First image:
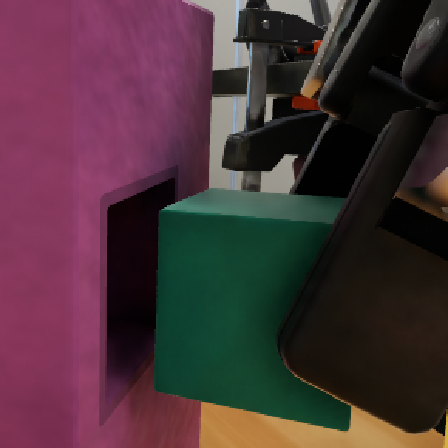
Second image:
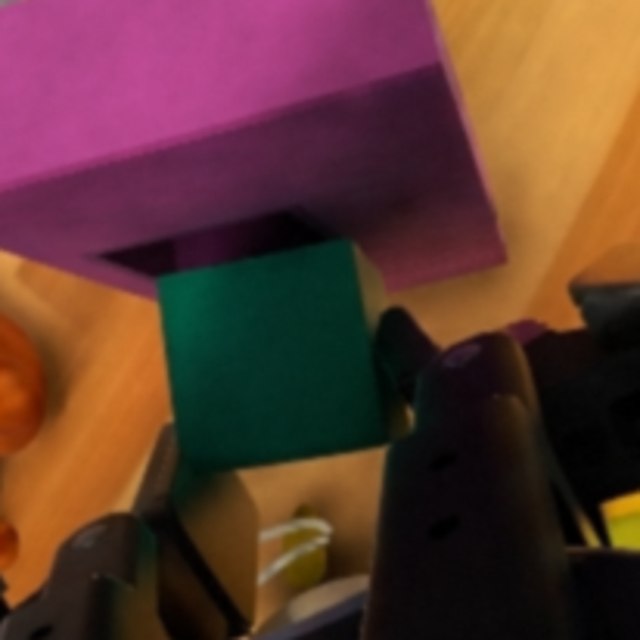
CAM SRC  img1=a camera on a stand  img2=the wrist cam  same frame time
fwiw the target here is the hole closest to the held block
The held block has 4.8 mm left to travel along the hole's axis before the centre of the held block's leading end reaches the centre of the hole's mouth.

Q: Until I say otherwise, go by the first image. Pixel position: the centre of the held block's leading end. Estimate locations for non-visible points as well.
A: x=184, y=277
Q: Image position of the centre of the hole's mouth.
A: x=144, y=278
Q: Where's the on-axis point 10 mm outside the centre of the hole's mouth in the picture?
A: x=201, y=286
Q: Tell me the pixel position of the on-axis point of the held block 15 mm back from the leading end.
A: x=269, y=289
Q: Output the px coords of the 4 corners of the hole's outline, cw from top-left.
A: x=107, y=207, x=174, y=176, x=171, y=328, x=105, y=408
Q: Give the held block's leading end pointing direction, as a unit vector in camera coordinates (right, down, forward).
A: [-0.93, -0.06, 0.35]
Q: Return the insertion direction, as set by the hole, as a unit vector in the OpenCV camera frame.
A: [-0.94, -0.07, 0.34]
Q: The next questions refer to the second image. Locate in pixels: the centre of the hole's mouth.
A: x=226, y=253
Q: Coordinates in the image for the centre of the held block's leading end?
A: x=276, y=275
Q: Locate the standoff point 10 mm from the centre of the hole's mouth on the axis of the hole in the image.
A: x=235, y=315
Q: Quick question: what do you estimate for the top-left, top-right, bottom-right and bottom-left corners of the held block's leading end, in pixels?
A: x=154, y=275, x=350, y=235, x=382, y=272, x=219, y=305
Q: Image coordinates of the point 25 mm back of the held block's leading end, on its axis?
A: x=302, y=433
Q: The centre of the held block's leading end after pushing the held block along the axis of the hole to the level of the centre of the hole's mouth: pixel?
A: x=271, y=245
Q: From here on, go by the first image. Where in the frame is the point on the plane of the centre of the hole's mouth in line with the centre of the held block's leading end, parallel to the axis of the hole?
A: x=158, y=274
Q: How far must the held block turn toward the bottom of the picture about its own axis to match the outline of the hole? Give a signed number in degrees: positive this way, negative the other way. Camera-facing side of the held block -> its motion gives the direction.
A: 3
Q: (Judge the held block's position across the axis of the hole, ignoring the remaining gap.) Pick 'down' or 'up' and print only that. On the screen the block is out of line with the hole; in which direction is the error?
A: up
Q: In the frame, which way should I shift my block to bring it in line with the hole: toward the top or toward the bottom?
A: bottom
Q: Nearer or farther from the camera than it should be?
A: farther
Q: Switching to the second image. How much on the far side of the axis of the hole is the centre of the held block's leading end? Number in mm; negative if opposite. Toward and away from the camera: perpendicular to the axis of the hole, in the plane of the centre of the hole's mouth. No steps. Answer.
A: -0.7
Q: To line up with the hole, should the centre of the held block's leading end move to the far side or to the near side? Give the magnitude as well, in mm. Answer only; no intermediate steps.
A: far side, 0.7 mm
